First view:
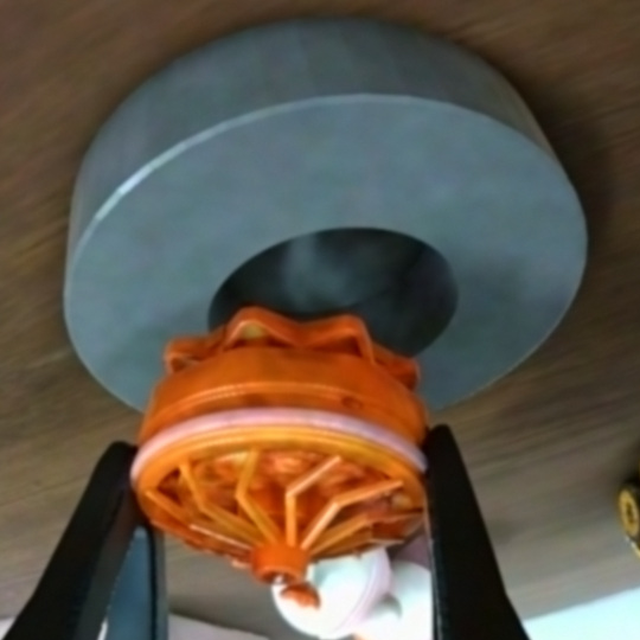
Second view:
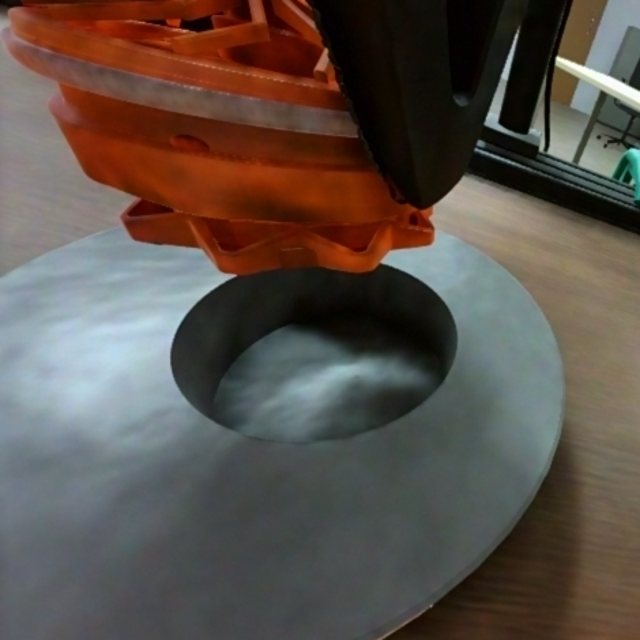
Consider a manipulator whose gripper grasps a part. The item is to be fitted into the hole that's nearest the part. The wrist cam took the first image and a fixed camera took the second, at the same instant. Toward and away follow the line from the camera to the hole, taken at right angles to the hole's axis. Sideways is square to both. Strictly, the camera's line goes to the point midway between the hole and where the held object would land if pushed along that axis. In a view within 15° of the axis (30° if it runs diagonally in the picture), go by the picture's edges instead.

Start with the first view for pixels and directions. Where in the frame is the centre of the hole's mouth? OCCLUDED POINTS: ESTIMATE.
(335, 317)
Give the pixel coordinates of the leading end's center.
(287, 391)
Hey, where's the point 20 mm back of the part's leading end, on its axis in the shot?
(283, 488)
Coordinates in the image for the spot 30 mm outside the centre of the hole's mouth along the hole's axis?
(359, 445)
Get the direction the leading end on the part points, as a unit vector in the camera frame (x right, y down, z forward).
[0.07, -0.85, 0.51]
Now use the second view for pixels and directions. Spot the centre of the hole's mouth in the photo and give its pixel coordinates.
(339, 327)
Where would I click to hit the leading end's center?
(311, 215)
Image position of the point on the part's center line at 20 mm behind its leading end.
(288, 95)
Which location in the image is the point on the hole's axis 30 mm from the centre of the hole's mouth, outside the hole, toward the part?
(325, 201)
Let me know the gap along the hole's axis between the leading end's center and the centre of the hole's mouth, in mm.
19.7
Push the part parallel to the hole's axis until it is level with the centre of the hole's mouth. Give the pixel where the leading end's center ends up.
(321, 289)
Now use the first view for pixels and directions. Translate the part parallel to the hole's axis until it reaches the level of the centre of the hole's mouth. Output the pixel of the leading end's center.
(275, 308)
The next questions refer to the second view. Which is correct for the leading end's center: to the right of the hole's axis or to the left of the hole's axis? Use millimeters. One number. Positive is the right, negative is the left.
-2.5
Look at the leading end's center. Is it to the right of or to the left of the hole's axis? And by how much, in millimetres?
2.5 mm left
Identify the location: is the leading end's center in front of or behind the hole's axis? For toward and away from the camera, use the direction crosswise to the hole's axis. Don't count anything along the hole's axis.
Behind
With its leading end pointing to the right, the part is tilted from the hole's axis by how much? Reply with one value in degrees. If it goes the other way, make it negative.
2
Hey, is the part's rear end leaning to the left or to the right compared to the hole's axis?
Left
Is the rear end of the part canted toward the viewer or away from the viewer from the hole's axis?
Away
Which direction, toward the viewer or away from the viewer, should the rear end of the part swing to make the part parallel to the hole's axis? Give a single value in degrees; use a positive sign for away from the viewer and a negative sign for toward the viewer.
-9
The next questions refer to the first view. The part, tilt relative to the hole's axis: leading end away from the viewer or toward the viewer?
Away
